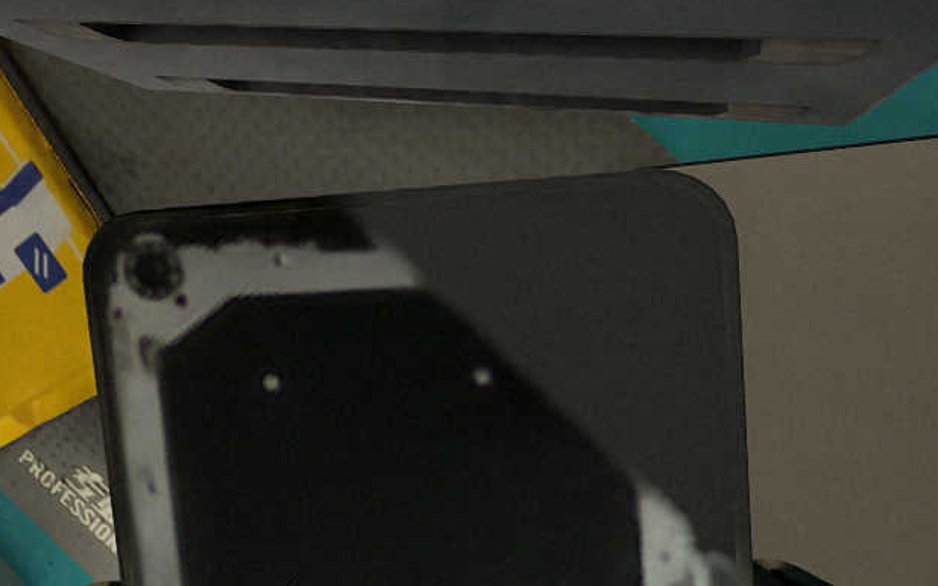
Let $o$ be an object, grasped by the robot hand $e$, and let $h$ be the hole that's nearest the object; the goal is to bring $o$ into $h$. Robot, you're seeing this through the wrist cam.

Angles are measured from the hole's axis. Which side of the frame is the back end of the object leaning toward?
Right

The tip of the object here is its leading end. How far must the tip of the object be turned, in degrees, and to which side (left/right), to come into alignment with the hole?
11.4 degrees, right

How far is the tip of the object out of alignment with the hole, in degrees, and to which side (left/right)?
11.4 degrees, left

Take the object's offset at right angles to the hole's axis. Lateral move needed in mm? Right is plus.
-1.7 mm

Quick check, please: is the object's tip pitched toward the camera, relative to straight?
Yes
